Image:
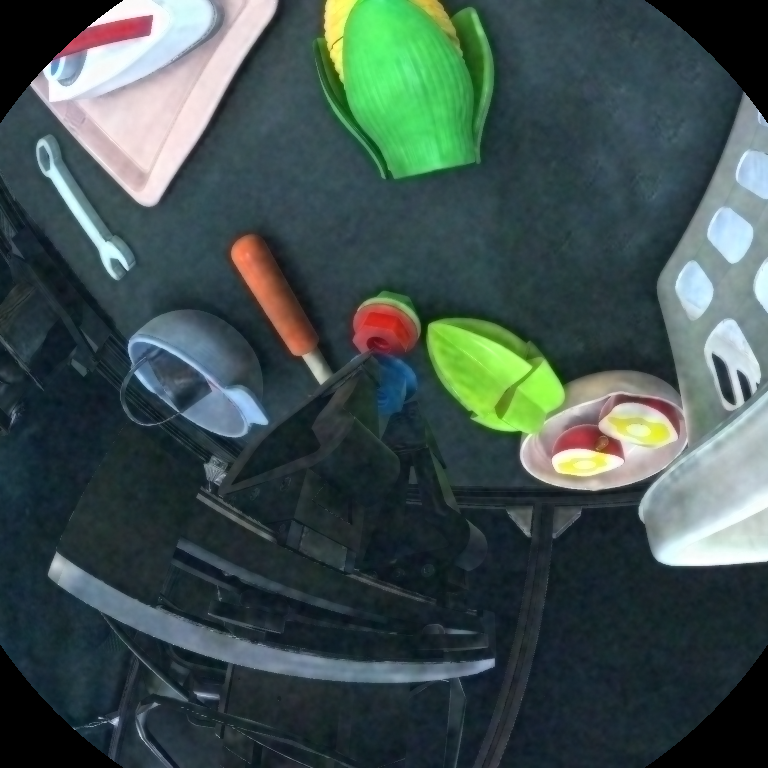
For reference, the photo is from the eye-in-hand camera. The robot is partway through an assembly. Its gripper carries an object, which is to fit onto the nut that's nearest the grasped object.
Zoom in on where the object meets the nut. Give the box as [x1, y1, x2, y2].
[340, 300, 460, 420]
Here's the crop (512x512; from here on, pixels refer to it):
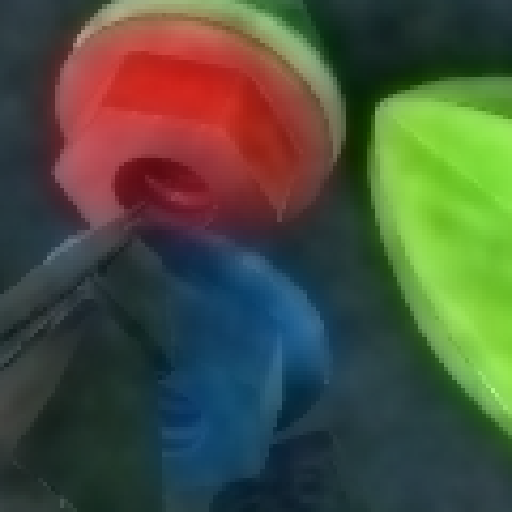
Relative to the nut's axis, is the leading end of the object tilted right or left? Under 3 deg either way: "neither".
neither
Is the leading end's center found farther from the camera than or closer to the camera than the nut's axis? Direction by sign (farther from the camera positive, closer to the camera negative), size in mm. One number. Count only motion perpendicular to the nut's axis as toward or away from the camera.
+5.3
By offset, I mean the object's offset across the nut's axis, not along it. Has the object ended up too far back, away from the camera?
Yes
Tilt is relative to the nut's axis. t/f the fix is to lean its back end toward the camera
false
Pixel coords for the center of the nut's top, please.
(164, 197)
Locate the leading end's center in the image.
(180, 331)
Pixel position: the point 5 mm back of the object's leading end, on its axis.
(168, 363)
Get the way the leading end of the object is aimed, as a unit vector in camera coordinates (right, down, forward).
[0.25, -0.73, 0.64]
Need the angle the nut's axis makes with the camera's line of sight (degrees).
48
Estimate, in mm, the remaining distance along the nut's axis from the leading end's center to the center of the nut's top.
13.0 mm
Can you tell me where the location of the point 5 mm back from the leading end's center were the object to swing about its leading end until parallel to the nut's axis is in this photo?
(167, 365)
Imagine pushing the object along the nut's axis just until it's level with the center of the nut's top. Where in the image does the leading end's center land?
(211, 248)
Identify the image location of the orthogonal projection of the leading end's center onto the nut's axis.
(129, 279)
